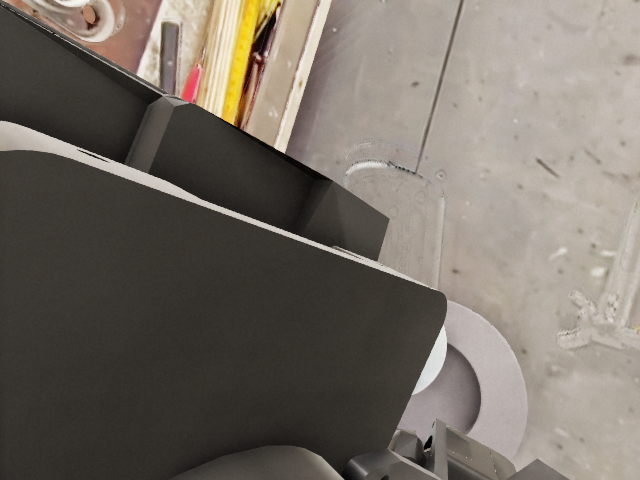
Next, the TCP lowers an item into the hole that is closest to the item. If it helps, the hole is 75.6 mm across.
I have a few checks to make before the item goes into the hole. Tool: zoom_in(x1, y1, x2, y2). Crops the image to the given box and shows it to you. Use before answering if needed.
zoom_in(280, 130, 630, 480)
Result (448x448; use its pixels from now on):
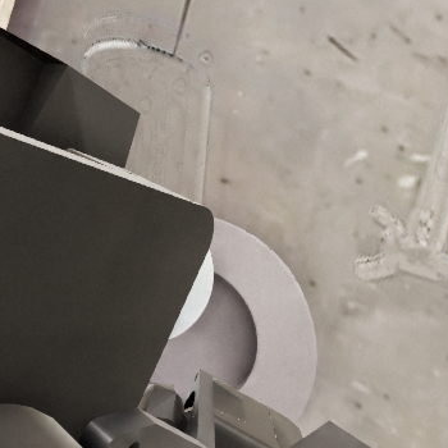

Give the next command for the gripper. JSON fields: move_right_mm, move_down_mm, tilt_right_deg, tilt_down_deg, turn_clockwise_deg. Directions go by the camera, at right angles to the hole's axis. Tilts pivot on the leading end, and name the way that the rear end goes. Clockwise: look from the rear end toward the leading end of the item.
{"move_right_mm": 16.0, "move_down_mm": 32.8, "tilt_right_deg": 11, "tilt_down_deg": 3, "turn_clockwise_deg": 0}

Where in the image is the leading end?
(147, 271)

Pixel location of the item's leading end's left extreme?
(89, 270)

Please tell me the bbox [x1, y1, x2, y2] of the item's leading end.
[89, 204, 214, 342]

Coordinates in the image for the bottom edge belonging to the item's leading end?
(148, 343)

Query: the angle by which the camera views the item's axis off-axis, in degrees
25

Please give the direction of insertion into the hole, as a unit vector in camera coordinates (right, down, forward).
[0.41, 0.20, 0.89]

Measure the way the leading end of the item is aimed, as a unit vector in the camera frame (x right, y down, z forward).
[0.58, 0.23, 0.78]

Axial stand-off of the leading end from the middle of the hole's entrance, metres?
Can't tell exactly from nearly end-on: roughly 0.0000 to 0.0140 m. A look from the side would help.

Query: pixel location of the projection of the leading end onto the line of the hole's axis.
(179, 335)

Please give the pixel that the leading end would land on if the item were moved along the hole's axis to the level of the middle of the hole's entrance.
(150, 270)
